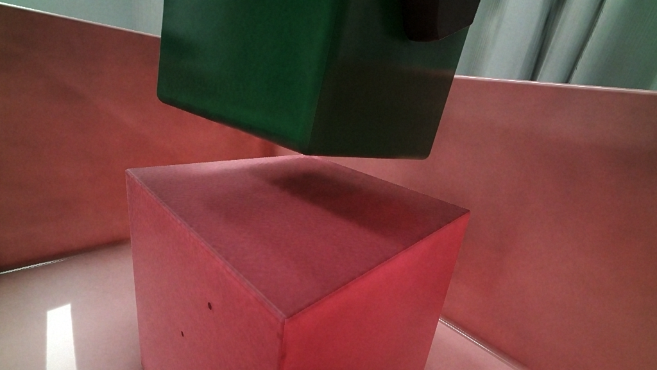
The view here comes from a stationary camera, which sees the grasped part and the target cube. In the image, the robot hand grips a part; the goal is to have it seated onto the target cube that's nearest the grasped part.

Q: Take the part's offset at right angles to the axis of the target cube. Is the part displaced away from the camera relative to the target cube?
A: Yes

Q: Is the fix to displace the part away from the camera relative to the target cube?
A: No

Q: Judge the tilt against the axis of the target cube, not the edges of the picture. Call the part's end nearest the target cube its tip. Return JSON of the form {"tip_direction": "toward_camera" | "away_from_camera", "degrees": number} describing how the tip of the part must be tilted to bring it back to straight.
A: {"tip_direction": "away_from_camera", "degrees": 3}

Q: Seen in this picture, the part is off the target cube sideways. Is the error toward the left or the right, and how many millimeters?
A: Toward the left, 2 mm

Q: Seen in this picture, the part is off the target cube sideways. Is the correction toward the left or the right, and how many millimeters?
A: Toward the right, 2 mm

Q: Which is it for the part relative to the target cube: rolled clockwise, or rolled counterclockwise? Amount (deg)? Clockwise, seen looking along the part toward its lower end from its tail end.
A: 4° counterclockwise

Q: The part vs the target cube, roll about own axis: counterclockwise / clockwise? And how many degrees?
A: 4° counterclockwise

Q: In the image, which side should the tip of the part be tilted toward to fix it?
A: Right

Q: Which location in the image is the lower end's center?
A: (301, 134)

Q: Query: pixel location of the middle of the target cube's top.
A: (304, 189)

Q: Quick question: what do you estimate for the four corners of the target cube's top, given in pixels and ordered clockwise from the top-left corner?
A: (120, 165), (309, 153), (473, 210), (285, 319)

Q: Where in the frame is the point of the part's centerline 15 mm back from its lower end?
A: (314, 70)

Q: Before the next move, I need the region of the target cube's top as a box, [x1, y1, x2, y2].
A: [120, 153, 473, 319]

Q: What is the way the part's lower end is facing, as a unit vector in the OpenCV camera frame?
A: [-0.22, 0.95, 0.23]

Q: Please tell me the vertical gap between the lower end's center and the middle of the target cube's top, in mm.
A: 12

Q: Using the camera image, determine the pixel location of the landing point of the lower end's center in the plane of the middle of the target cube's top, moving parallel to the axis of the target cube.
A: (295, 181)

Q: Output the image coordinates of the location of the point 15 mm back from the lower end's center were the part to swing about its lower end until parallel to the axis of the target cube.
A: (308, 68)

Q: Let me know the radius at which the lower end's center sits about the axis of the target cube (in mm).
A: 6
